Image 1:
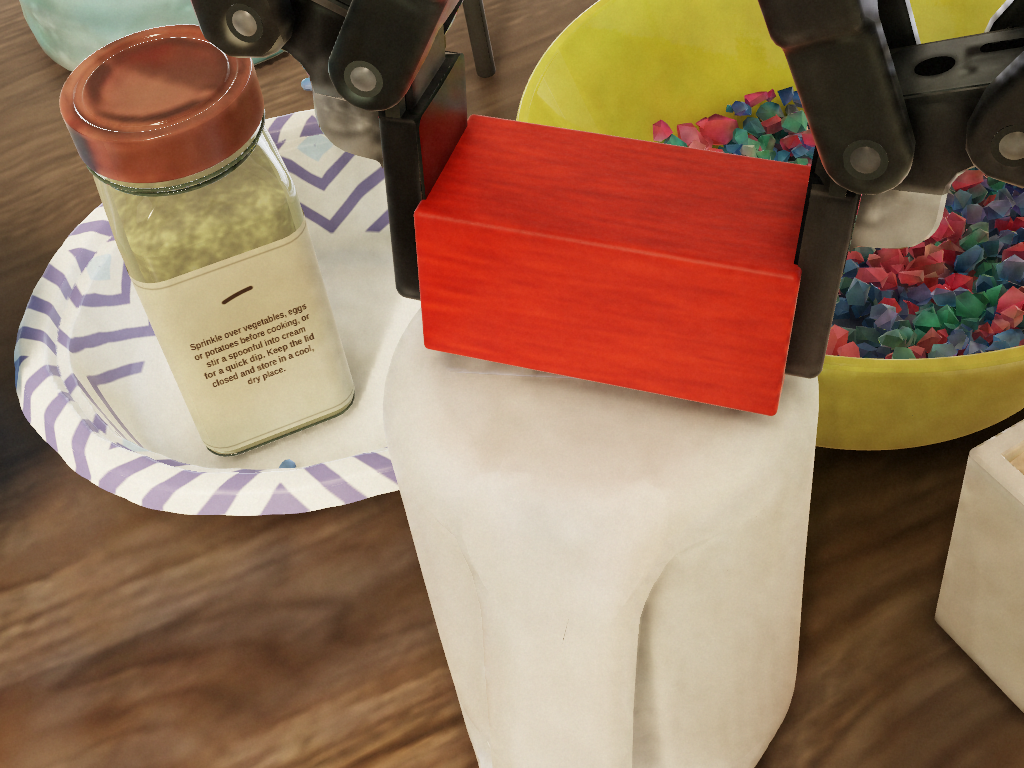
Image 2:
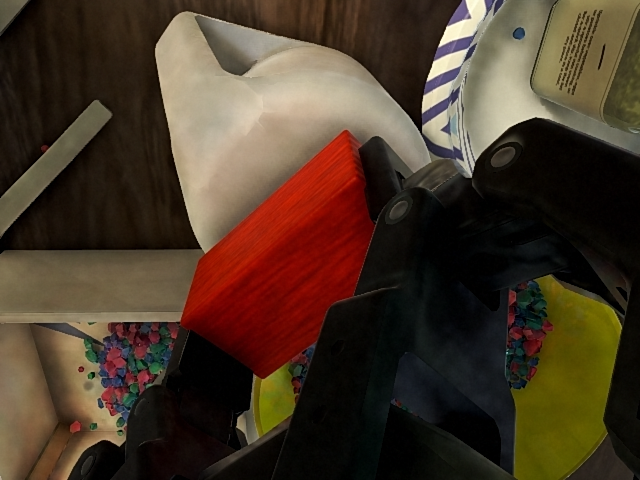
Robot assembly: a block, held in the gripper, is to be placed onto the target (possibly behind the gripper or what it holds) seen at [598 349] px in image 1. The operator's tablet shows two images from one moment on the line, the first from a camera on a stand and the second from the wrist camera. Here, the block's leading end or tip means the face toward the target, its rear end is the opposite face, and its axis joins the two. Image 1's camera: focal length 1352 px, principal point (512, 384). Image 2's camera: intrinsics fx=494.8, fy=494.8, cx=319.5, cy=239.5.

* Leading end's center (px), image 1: (614, 327)
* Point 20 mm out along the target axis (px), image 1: (590, 265)
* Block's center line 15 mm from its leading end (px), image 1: (617, 259)
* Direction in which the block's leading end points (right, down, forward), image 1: [0.02, 0.72, 0.69]
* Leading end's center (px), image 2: (302, 230)
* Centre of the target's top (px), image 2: (306, 214)
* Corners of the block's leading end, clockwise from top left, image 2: (197, 259), (346, 126), (414, 198), (268, 312)
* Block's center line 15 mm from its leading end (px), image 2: (303, 259)
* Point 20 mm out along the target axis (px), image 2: (306, 243)
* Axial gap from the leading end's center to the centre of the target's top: 4.8 mm
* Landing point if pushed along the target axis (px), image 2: (302, 223)
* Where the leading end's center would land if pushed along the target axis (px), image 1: (616, 346)
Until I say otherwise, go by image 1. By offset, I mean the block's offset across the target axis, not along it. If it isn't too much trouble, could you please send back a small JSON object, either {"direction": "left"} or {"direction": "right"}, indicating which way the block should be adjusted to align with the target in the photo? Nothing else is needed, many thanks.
{"direction": "left"}
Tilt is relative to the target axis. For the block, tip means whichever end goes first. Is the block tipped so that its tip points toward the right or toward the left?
Its tip points toward the left.
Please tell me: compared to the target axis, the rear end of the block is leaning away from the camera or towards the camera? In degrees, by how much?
4° away
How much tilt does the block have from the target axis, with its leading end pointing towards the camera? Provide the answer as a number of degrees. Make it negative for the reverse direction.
4
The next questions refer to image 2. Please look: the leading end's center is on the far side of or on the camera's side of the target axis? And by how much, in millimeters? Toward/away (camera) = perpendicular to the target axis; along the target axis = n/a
3.0 mm to the far side
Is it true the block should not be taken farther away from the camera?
Yes
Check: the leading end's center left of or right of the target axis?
Left
